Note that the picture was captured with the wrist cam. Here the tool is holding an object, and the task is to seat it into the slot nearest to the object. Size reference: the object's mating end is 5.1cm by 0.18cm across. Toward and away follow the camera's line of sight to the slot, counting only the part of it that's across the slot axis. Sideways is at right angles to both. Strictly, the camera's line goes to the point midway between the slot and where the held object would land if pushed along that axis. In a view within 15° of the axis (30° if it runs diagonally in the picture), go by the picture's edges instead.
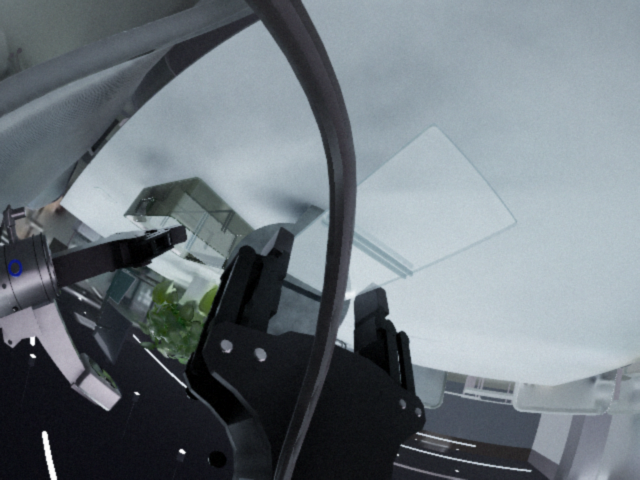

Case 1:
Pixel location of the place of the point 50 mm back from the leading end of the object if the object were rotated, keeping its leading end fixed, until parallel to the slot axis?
[341, 263]
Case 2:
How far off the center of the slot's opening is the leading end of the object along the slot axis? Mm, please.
Unclear from this far: roughly 25 to 45 mm. A closer look would settle it.
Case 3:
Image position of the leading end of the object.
[306, 282]
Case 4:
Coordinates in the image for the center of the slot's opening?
[290, 286]
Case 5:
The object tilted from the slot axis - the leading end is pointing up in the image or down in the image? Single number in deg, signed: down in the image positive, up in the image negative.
0
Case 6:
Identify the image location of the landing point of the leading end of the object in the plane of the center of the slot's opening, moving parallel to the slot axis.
[291, 289]
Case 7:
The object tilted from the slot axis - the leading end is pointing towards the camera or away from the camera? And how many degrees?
Towards, 16°
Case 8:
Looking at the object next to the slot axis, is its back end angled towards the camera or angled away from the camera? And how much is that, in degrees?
Away, 16°
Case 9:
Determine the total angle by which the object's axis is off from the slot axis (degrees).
16°
